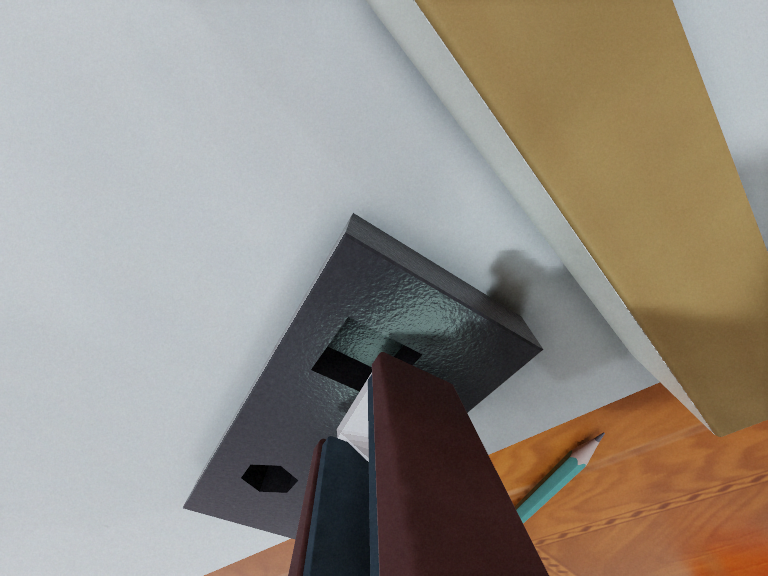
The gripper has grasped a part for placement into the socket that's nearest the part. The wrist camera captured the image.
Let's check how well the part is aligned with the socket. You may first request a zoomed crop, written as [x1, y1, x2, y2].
[280, 220, 520, 460]
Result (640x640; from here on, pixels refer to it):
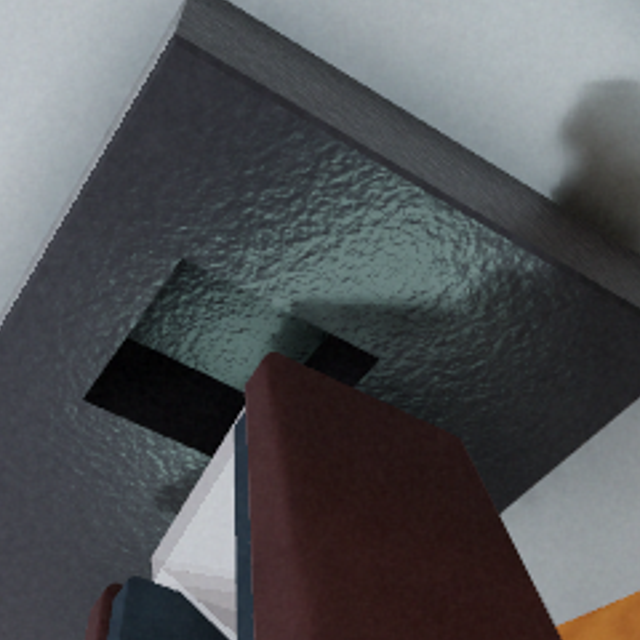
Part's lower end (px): (294, 502)
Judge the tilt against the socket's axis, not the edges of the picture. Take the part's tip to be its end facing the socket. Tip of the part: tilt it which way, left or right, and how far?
14° to the right
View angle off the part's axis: 52 degrees
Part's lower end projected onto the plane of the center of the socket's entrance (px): (294, 447)
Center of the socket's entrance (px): (227, 379)
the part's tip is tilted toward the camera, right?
no
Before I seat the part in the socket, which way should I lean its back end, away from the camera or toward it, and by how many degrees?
Away from the camera, by 3 degrees.
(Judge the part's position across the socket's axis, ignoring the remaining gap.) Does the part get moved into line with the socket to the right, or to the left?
left
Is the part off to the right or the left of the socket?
It's off to the right.
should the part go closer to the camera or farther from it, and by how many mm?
closer to the camera, 9.5 mm
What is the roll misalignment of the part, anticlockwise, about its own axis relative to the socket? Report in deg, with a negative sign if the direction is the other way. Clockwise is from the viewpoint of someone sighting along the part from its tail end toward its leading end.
4
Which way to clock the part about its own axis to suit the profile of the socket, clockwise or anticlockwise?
Clockwise
